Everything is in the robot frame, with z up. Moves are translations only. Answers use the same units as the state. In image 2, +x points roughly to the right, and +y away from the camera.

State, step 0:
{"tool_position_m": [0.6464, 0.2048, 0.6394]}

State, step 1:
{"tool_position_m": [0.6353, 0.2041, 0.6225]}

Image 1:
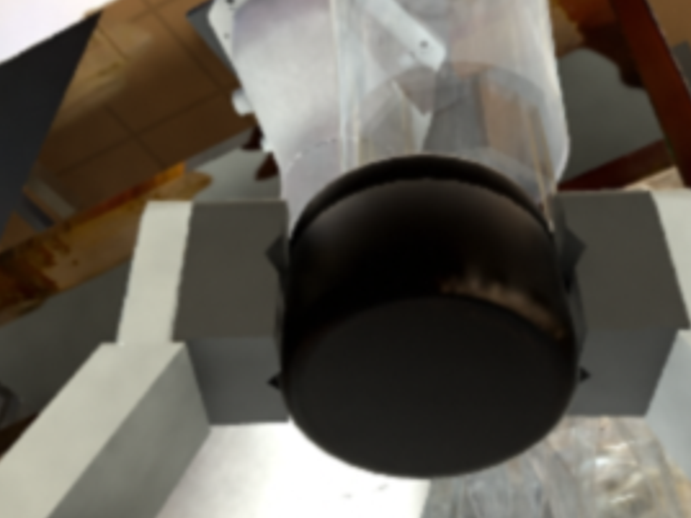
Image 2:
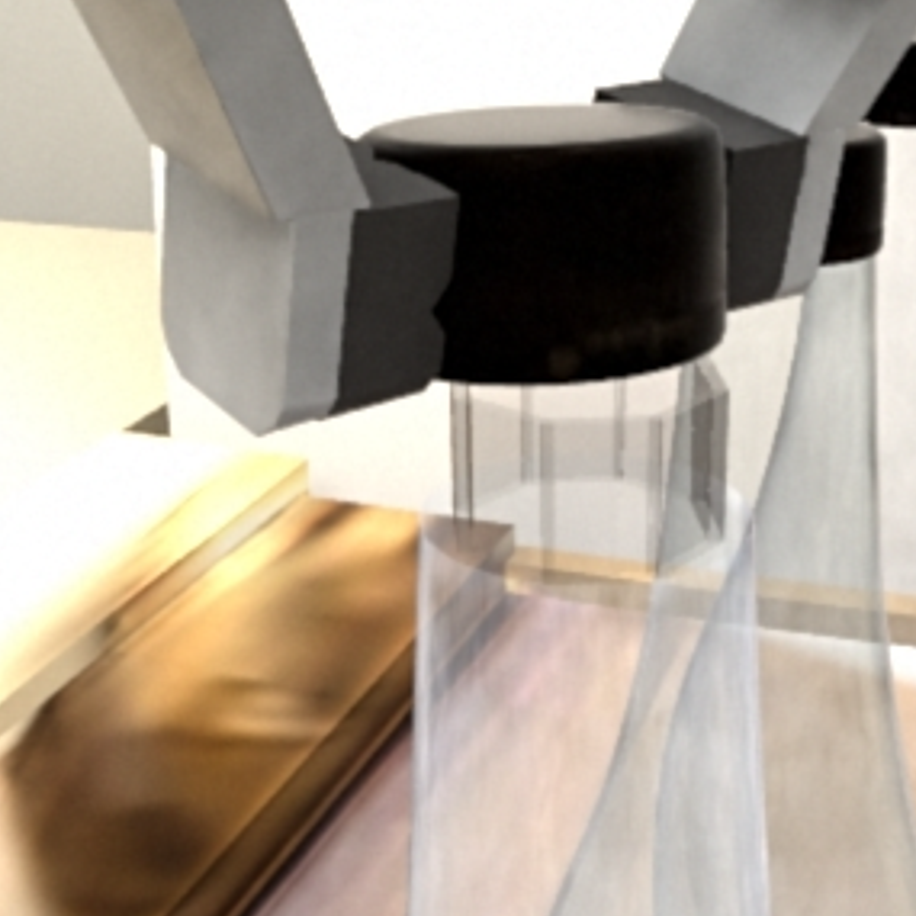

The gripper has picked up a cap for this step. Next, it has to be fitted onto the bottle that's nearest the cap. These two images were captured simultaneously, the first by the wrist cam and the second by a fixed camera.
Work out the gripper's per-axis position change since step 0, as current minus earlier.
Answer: [-0.0111, -0.0007, -0.0169]
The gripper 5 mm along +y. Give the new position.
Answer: [0.6353, 0.2091, 0.6225]
